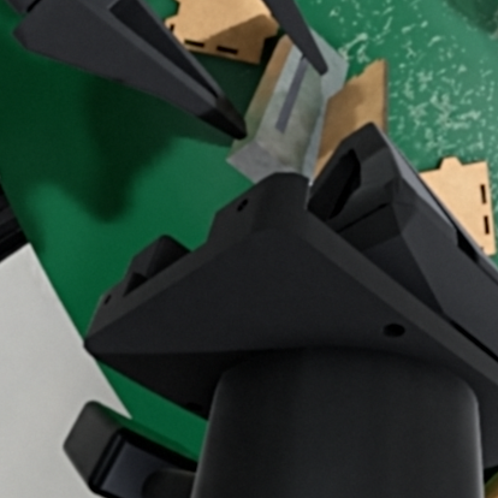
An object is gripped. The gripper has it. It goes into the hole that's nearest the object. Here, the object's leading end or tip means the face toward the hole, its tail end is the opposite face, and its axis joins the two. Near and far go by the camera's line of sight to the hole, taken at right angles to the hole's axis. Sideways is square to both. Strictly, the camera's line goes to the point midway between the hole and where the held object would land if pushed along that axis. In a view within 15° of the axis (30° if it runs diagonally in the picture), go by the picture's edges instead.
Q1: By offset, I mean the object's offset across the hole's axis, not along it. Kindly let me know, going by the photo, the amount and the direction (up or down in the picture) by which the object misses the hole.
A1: Down, 24.2 mm
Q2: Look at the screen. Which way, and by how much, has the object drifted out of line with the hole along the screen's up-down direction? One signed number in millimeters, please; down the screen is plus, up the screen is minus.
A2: +24.2 mm
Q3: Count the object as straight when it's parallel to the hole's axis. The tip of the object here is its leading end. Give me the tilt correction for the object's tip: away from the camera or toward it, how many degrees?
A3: Away from the camera, 5°
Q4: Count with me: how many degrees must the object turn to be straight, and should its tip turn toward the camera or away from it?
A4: 5 degrees, away from the camera.
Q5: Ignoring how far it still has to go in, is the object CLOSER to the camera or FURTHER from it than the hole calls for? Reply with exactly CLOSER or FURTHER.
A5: CLOSER
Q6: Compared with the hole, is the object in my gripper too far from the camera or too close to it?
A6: It's too close to the camera.
